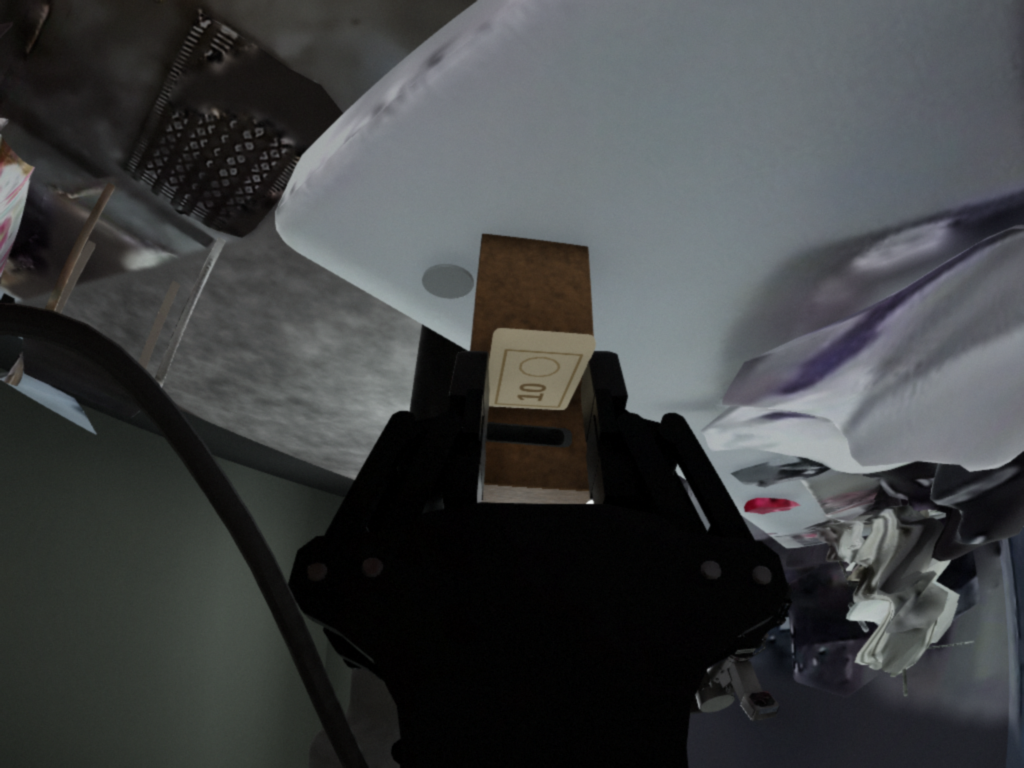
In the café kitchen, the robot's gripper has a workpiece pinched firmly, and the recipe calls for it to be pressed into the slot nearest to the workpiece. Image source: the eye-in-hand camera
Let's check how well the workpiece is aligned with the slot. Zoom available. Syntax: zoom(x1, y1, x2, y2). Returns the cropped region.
zoom(420, 310, 580, 470)
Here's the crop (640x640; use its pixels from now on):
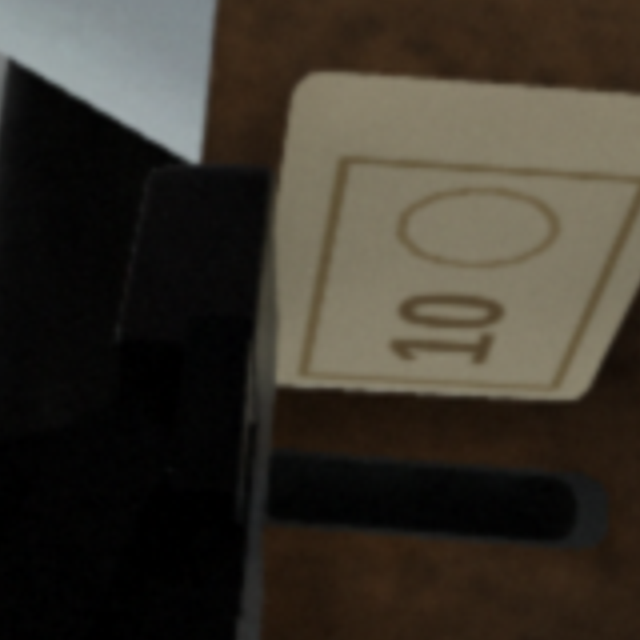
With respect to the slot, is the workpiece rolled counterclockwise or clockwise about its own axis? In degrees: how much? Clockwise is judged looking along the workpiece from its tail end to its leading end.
2° counterclockwise
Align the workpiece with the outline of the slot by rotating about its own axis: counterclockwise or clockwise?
clockwise
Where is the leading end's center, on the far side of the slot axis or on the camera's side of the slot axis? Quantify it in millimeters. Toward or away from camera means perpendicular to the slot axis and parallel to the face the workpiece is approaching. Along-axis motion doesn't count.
5.3 mm to the far side
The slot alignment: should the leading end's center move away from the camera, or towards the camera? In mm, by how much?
5.3 mm towards
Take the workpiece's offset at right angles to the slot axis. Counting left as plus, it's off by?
3.2 mm
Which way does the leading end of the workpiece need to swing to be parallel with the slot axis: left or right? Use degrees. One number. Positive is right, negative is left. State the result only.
-1
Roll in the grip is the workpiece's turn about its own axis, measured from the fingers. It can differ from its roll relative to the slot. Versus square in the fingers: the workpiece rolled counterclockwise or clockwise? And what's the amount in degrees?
1° counterclockwise
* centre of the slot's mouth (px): [417, 498]
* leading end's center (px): [422, 372]
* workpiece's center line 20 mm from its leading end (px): [461, 247]
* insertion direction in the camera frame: [-0.13, 0.45, 0.89]
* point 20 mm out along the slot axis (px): [457, 399]
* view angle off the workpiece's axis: 27°
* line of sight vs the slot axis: 23°
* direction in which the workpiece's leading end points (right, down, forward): [-0.11, 0.46, 0.88]
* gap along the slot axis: 11.4 mm
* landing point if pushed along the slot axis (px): [401, 429]
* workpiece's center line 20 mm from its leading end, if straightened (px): [465, 251]
